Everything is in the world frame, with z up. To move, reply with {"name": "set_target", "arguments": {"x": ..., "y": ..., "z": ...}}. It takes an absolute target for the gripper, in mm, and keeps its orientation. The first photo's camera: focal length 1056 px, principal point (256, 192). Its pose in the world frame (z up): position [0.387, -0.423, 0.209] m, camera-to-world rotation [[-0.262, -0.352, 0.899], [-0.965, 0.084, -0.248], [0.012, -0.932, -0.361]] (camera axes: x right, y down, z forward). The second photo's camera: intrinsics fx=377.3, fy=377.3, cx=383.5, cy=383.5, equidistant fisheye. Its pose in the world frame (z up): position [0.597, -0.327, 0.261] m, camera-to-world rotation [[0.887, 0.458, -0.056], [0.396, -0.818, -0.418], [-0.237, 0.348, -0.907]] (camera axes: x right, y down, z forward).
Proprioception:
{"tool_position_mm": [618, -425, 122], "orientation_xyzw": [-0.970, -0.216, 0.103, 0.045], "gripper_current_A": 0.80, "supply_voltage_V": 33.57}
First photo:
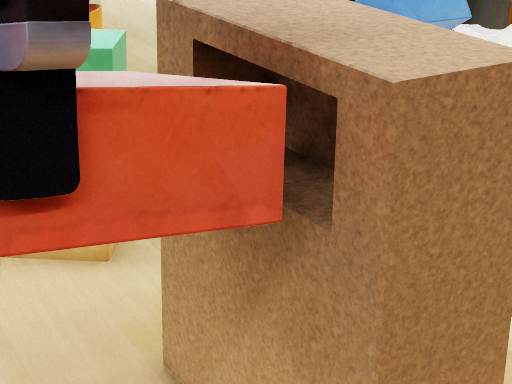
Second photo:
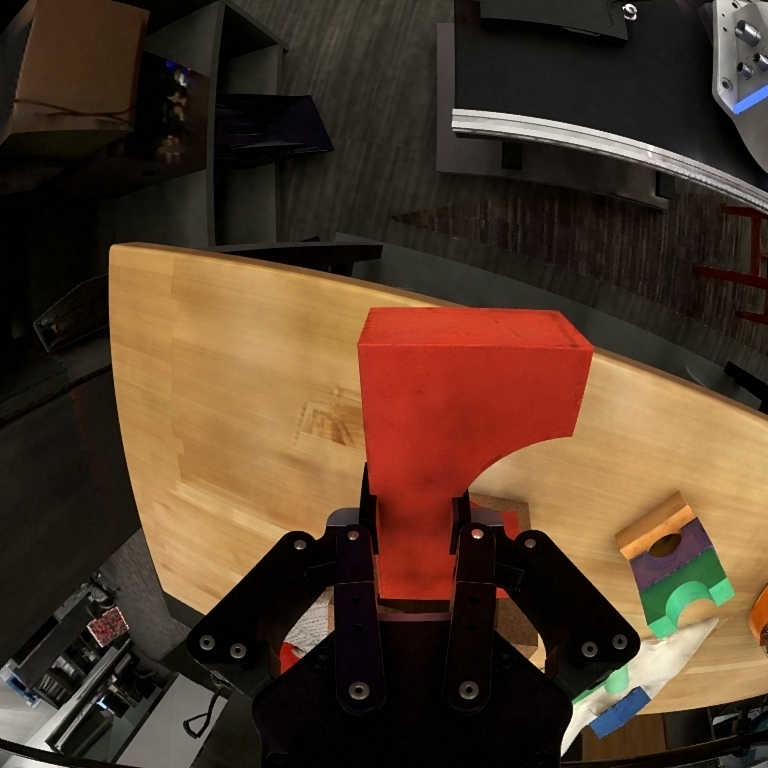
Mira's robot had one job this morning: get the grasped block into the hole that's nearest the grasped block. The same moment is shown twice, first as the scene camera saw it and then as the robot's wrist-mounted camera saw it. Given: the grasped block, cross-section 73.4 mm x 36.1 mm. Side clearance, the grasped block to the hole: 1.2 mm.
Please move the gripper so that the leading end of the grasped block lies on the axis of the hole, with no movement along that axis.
{"name": "set_target", "arguments": {"x": 618, "y": -425, "z": 122}}
